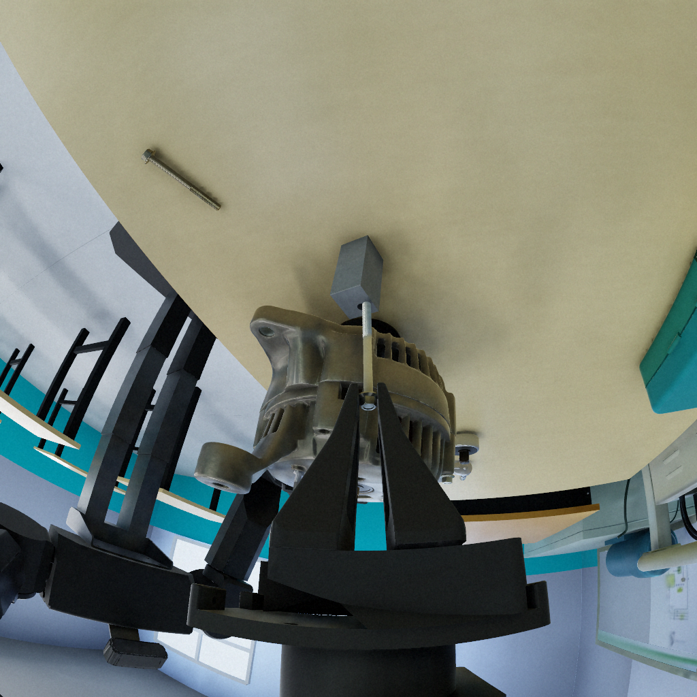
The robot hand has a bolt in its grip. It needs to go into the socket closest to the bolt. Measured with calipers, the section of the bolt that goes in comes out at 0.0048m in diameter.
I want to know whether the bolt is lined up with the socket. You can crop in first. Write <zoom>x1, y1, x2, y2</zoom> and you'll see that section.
<zoom>310, 230, 410, 330</zoom>
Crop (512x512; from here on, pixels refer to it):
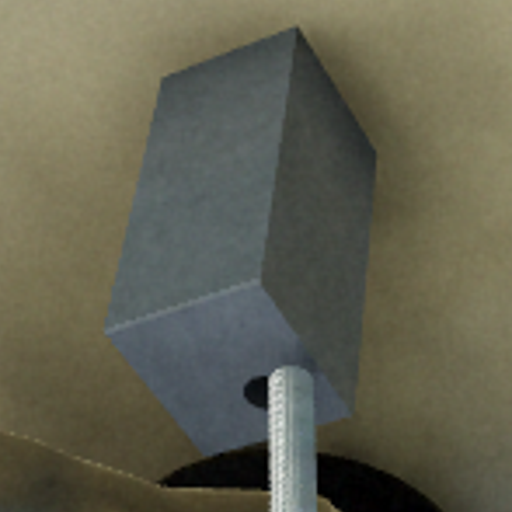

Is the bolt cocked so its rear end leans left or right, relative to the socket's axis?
right

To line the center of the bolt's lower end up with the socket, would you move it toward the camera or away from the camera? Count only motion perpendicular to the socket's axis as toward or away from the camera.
away

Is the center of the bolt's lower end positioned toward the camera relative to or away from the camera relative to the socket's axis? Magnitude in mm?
toward, 5.4 mm

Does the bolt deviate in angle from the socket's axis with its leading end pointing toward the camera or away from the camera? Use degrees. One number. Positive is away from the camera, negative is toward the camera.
1

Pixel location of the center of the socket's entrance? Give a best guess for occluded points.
[267, 393]

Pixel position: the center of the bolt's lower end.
[291, 377]

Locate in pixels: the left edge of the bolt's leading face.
[269, 375]

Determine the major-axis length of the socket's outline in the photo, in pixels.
49 px

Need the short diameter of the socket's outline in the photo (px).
33 px

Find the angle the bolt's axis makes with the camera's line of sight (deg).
46 degrees

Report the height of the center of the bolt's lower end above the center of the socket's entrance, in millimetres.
2.2 mm

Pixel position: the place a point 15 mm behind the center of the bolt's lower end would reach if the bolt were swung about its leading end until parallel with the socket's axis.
[278, 481]

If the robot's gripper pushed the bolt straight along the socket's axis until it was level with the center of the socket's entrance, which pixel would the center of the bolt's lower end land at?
[292, 362]

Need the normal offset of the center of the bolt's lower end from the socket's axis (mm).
5.9 mm
